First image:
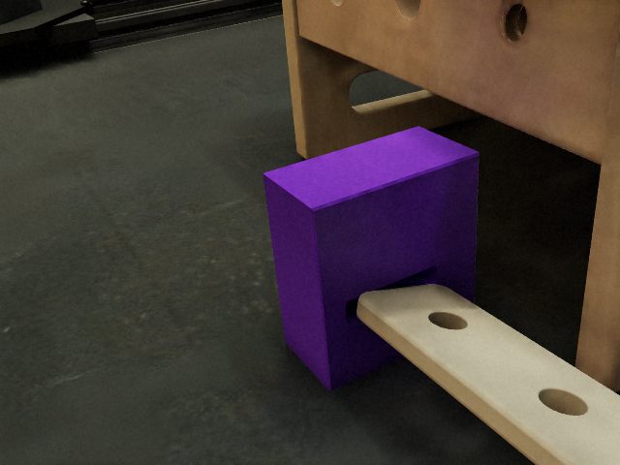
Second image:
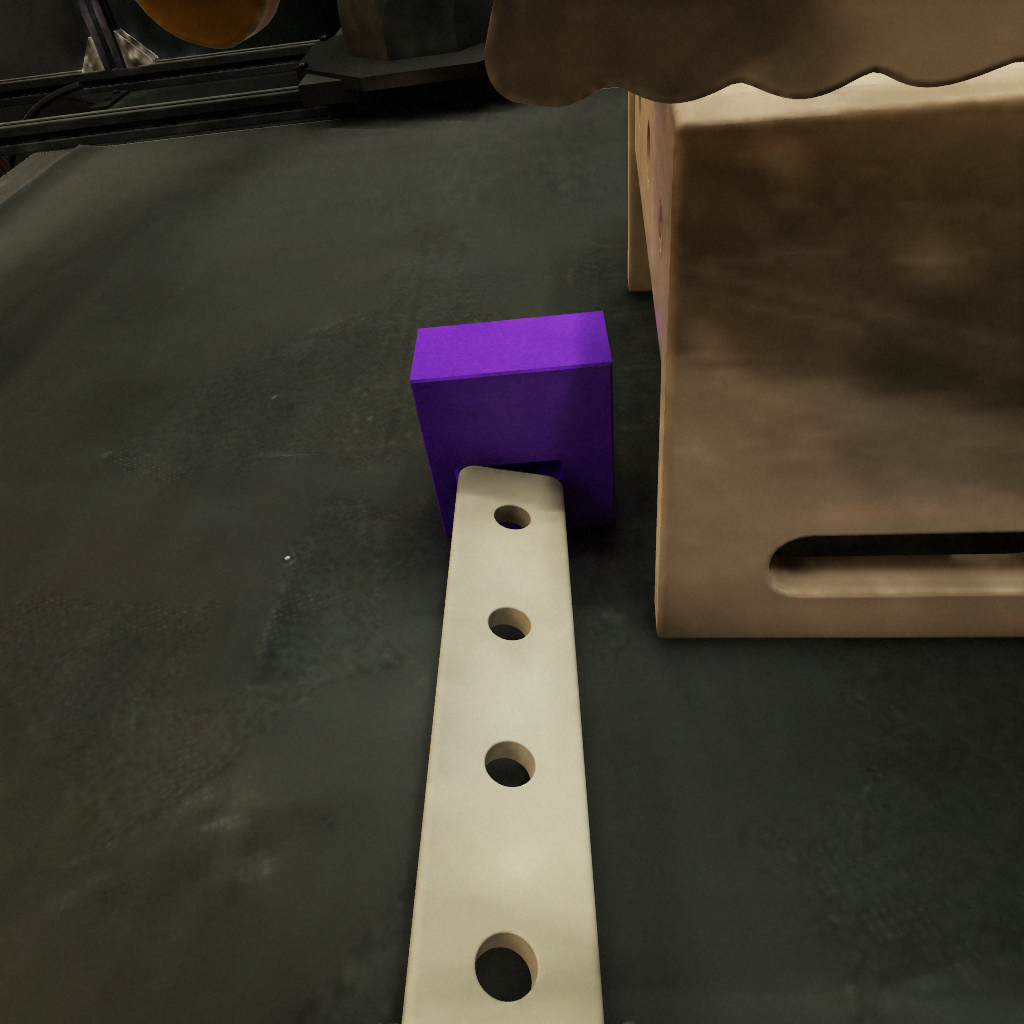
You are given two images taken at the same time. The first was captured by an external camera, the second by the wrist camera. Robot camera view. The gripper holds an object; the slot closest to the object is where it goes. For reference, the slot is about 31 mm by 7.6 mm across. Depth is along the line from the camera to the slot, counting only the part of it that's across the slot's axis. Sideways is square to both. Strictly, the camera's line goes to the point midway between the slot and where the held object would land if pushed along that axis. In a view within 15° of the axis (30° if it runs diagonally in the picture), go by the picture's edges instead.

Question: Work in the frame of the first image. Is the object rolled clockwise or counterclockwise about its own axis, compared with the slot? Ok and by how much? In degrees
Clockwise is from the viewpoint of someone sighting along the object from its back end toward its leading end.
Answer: 15 degrees clockwise

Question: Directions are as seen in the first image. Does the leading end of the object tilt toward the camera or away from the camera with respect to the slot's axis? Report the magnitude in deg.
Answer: 2 degrees away

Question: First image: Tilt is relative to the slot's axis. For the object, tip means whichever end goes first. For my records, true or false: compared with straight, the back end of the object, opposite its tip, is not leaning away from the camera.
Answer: True
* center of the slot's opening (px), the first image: [393, 294]
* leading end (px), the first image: [395, 296]
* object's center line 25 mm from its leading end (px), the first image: [453, 338]
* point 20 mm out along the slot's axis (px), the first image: [438, 329]
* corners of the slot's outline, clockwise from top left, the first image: [345, 302], [437, 264], [437, 286], [346, 325]
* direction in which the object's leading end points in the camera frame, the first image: [-0.48, -0.34, 0.81]
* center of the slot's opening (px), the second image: [509, 474]
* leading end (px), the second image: [509, 477]
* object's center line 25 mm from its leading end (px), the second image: [508, 534]
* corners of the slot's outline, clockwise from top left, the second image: [454, 468], [562, 459], [563, 479], [458, 488]
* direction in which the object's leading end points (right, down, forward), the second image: [0.01, -0.64, 0.77]
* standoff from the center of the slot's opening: 1 mm
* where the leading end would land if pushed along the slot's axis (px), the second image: [509, 474]
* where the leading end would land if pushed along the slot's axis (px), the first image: [392, 295]

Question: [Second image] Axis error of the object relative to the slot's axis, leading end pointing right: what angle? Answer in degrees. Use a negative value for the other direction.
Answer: 1
